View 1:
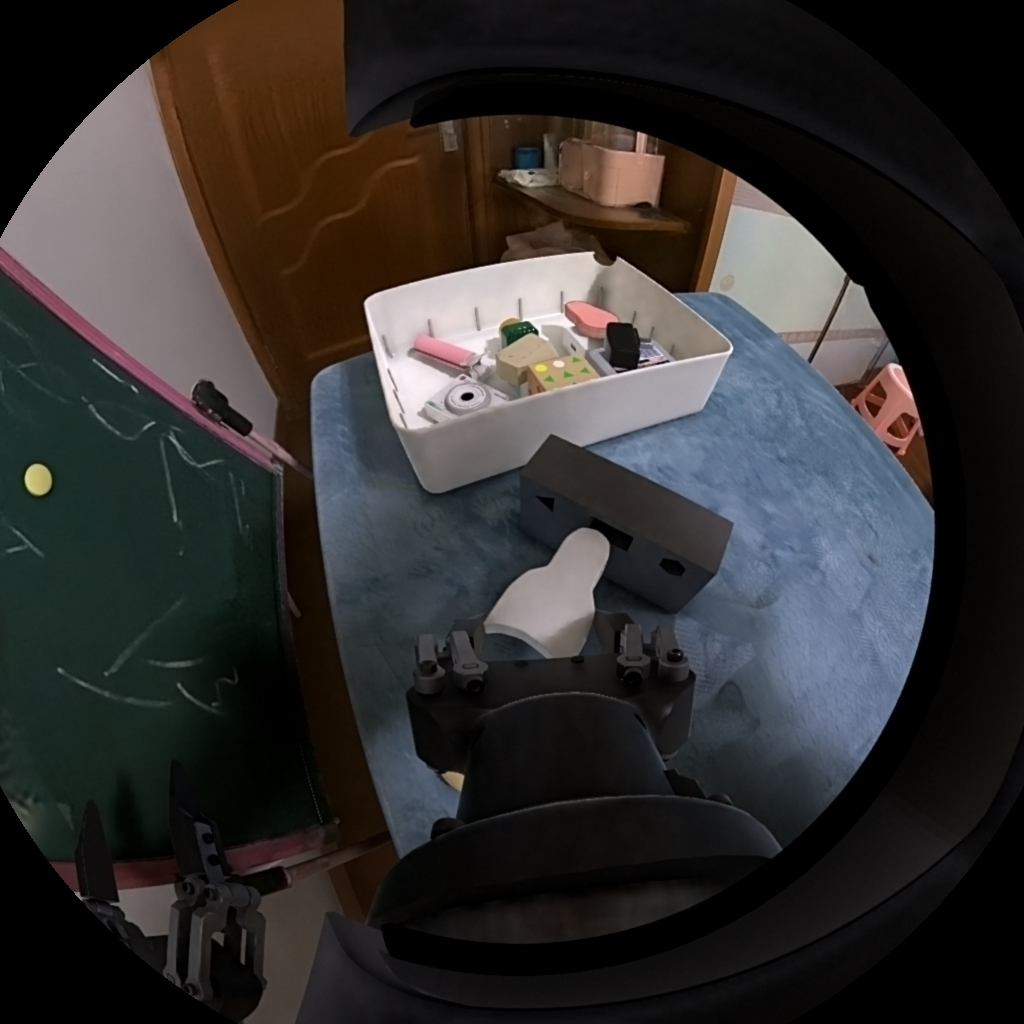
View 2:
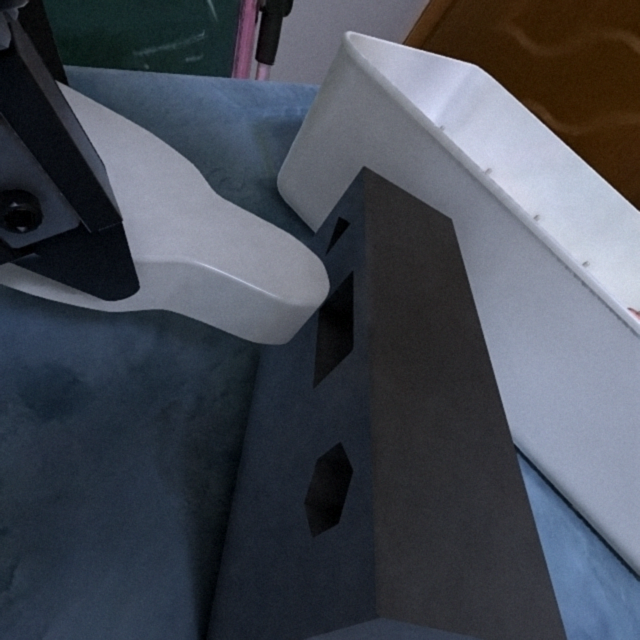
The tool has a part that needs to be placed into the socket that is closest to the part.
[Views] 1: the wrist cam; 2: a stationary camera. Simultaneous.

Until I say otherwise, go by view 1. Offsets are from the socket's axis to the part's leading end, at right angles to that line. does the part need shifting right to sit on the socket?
yes
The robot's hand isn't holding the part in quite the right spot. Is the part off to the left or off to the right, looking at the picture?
It's off to the left.
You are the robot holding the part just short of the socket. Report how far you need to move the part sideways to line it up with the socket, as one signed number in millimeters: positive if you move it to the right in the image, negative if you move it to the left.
+6.4 mm
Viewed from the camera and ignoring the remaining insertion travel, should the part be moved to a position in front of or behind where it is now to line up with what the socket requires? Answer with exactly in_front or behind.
in_front
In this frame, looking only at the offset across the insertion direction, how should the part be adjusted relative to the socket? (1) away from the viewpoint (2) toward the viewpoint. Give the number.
2
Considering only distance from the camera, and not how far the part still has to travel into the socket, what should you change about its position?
Move it closer to the camera
